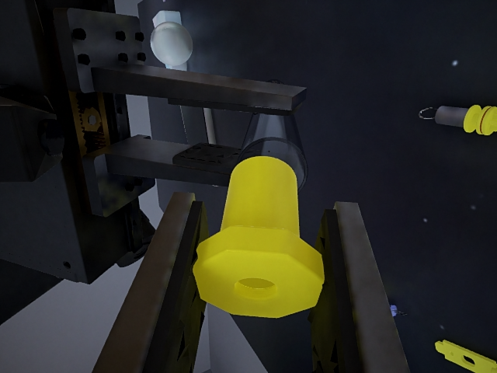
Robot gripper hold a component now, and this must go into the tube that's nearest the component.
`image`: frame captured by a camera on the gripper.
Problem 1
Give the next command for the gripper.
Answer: Swing the component's rear end 20.4° toward the viewer, pivoting on its leading end. Shift the component 2 mm to the right. Then slide it straight in.
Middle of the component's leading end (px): (263, 180)
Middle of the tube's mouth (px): (271, 172)
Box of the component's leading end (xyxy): [230, 155, 296, 203]
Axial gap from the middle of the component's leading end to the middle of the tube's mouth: 6 mm
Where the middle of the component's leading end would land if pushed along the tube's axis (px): (264, 172)
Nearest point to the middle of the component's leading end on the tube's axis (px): (271, 181)
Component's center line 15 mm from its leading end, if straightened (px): (261, 210)
